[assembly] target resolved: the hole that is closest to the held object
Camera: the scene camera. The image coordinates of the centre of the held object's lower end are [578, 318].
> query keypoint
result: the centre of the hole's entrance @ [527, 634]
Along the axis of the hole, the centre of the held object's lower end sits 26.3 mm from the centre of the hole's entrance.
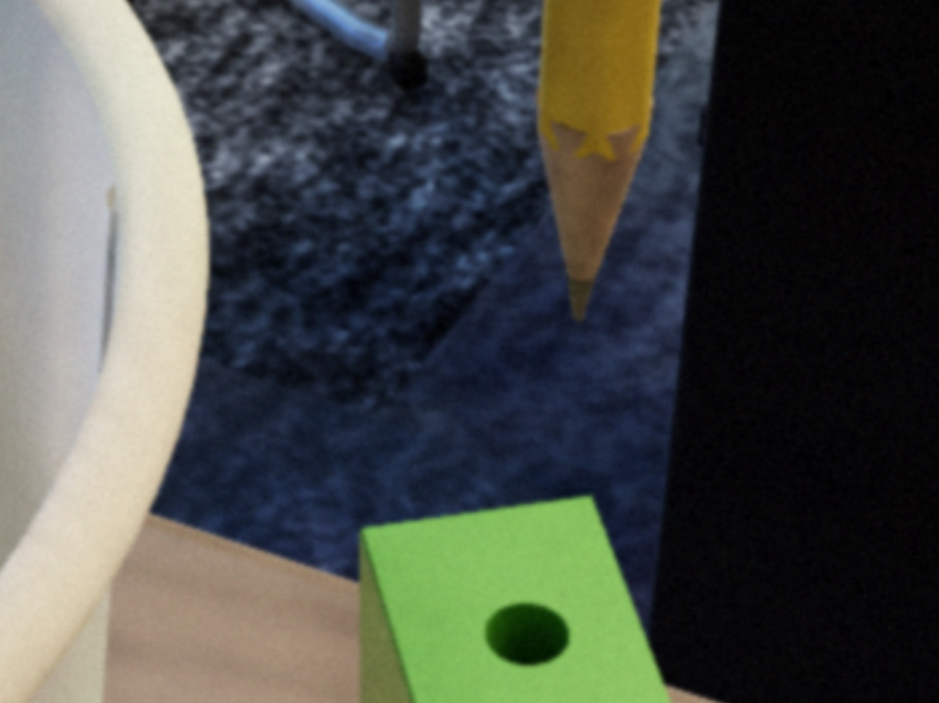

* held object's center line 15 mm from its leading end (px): [592, 133]
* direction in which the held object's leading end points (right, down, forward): [-0.10, 0.66, 0.74]
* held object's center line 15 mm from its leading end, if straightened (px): [592, 135]
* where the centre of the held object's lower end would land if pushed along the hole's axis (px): [557, 587]
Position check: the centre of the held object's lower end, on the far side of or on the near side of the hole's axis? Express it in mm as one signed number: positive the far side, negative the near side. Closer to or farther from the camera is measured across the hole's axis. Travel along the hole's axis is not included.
5.0
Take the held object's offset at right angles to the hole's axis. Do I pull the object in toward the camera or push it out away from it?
Pull it in toward the camera, 5.0 mm.
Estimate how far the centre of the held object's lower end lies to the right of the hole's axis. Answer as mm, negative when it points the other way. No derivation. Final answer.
2.0
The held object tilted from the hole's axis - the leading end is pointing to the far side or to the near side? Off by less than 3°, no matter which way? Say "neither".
neither
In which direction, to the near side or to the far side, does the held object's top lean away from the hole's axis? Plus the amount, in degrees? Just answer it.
1.0° to the far side
